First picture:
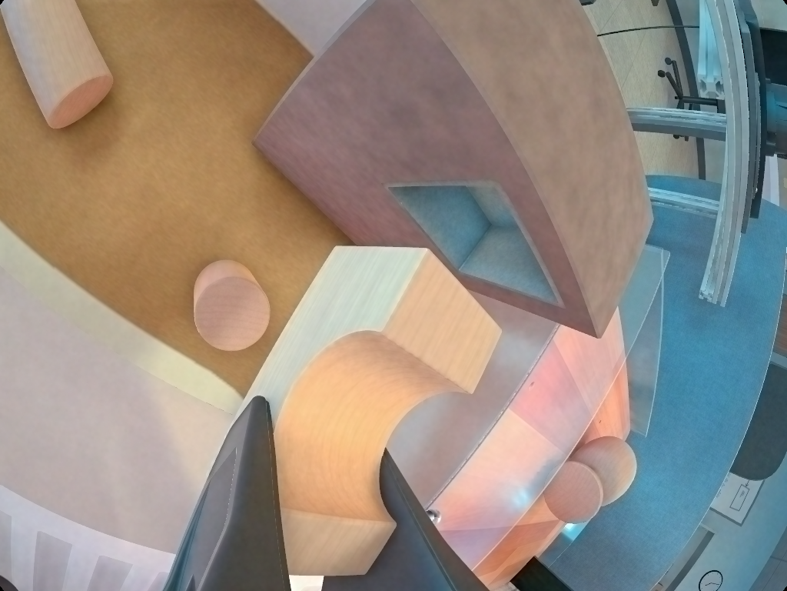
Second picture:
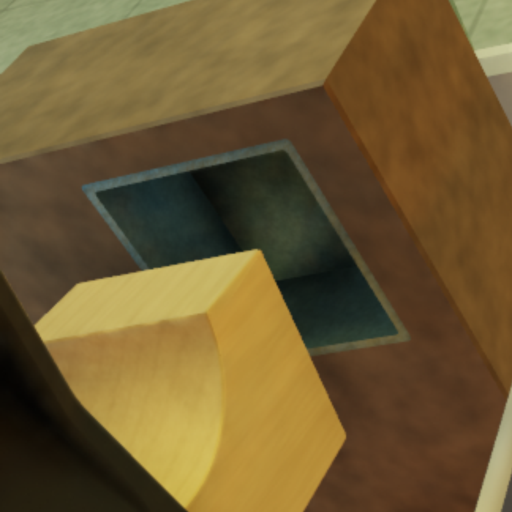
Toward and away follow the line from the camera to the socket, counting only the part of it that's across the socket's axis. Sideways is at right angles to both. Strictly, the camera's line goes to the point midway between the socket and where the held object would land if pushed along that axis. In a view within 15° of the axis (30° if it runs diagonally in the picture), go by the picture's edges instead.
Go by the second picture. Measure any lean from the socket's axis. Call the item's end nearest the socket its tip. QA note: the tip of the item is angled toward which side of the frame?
Right
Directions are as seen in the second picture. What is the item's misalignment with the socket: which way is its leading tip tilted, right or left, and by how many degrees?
Right, 6 degrees
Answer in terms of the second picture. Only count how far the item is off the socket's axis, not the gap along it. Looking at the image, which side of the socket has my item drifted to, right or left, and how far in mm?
Right, 2.5 mm
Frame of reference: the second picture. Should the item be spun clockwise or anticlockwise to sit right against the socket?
anticlockwise
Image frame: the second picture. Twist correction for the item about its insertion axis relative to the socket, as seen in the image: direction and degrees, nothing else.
counterclockwise 2°
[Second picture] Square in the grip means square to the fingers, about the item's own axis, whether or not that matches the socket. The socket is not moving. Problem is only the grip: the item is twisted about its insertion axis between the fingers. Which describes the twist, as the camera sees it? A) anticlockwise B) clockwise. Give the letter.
B
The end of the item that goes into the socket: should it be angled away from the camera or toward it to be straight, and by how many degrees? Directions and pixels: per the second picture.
Toward the camera, 9°
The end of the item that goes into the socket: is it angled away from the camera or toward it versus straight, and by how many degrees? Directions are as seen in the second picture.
Away from the camera, 9°
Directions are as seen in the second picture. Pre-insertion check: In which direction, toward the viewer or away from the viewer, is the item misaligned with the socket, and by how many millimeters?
Away from the viewer, 3.5 mm
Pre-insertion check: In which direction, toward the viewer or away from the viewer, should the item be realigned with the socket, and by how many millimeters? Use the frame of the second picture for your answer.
Toward the viewer, 3.5 mm
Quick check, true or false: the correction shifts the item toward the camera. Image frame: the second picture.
True
